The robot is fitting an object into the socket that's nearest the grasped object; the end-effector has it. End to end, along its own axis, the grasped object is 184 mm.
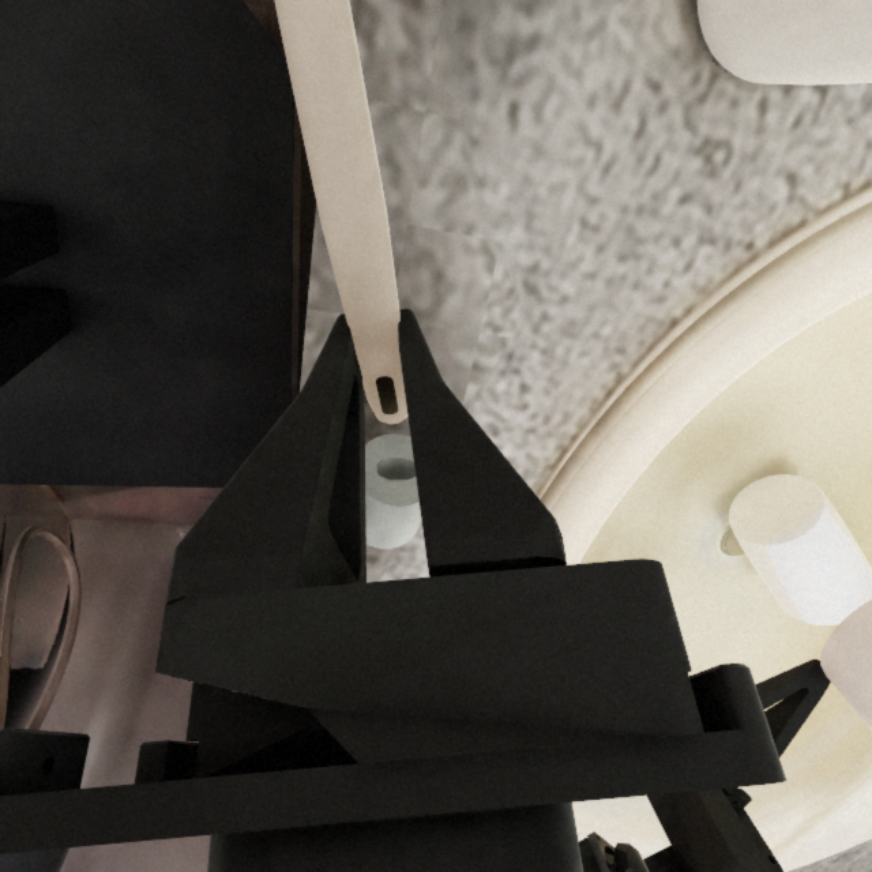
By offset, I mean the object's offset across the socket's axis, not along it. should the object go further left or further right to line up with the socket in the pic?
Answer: further right
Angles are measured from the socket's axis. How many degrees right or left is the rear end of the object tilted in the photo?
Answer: 13° left.
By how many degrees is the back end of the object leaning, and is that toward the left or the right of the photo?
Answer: 13°, toward the left.
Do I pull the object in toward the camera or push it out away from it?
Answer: Pull it in toward the camera, 1.5 mm.
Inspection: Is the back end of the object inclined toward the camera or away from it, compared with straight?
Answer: The back end is inclined 4° toward the camera.
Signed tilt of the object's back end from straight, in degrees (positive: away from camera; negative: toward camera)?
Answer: -4°
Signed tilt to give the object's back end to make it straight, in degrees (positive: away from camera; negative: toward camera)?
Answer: +4°
